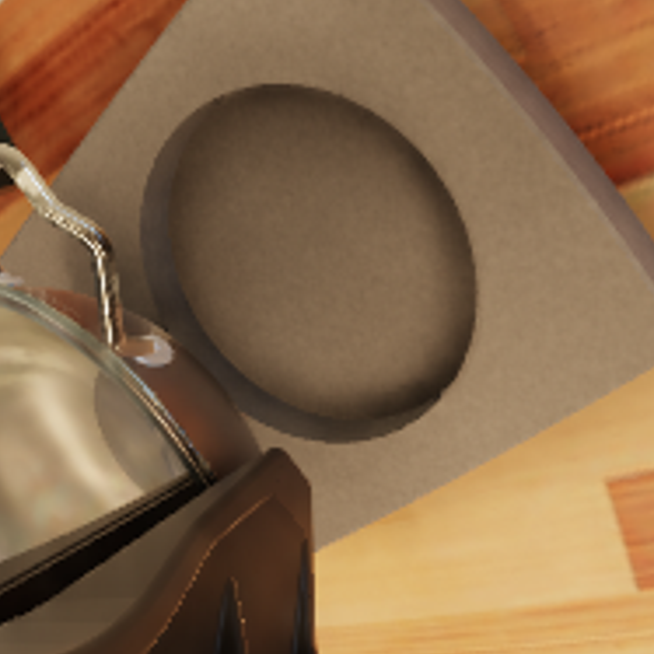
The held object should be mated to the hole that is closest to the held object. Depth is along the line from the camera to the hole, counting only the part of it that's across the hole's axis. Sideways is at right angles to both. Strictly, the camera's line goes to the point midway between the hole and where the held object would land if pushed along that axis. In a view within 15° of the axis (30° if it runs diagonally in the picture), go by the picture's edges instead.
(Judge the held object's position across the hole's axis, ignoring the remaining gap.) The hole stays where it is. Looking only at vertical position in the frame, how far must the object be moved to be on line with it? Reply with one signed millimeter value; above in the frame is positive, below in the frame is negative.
+10.7 mm
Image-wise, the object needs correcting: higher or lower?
Higher
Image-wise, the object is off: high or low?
Low
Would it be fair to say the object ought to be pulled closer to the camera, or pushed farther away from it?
pulled
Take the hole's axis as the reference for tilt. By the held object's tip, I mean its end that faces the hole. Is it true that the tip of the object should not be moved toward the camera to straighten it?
Yes
